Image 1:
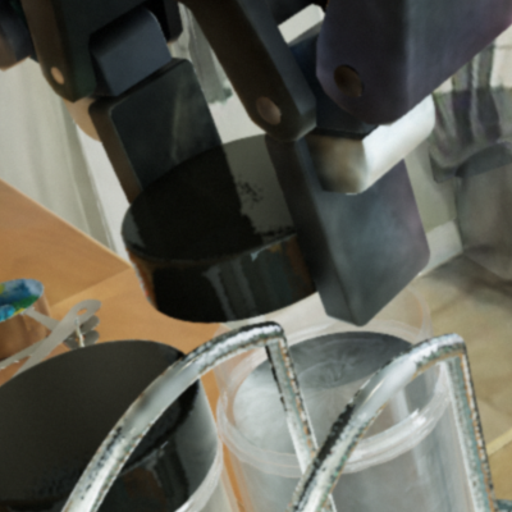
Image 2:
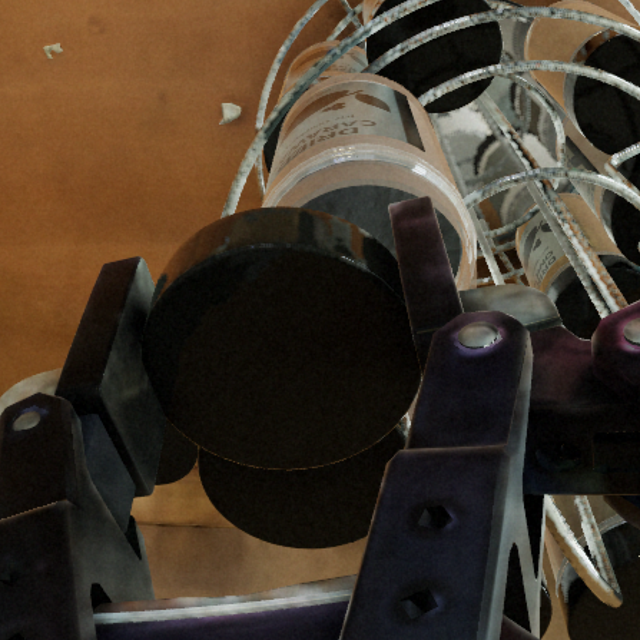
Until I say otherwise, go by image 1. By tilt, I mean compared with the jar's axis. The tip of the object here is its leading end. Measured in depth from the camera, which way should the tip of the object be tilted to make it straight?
Toward the camera
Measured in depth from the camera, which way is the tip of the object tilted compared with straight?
Away from the camera
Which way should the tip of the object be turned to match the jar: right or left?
Left
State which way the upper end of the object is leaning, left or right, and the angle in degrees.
Left, 4 degrees
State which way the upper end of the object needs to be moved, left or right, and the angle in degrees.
Right, 4 degrees
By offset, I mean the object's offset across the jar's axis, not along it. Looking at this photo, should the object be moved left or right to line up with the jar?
It should be moved right.
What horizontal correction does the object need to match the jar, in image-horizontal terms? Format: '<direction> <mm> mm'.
right 7.2 mm
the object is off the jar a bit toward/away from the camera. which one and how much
away, 12.0 mm
